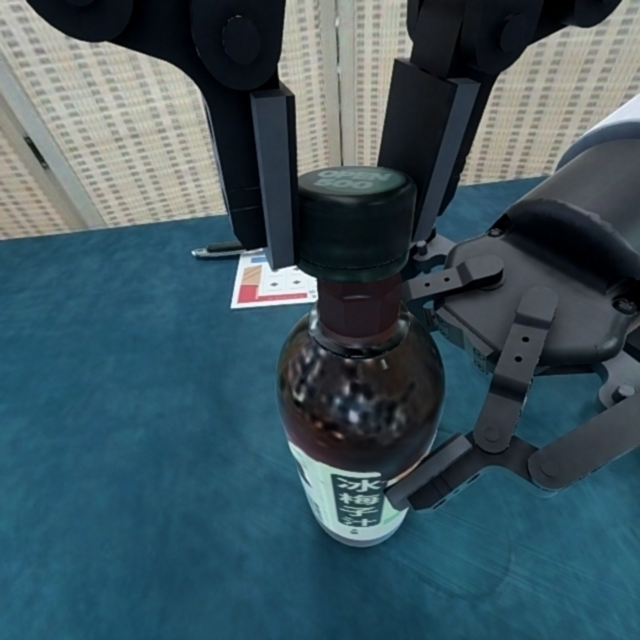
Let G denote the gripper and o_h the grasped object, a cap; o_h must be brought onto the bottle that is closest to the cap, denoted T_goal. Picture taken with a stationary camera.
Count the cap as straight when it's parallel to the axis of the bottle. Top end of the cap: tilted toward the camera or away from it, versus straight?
Away

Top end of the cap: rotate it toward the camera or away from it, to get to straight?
Toward

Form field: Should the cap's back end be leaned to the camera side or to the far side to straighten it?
The back end should be leaned 10° to the camera side.

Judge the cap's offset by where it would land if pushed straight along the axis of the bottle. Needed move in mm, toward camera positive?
-1.0 mm

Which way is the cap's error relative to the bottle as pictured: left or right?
Left

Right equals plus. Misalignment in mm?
-2.0 mm

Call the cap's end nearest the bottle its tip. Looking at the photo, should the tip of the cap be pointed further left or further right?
It should be pointed further right.

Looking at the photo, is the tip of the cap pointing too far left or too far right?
It's pointing too far left.

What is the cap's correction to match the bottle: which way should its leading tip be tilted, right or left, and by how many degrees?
Right, 2 degrees
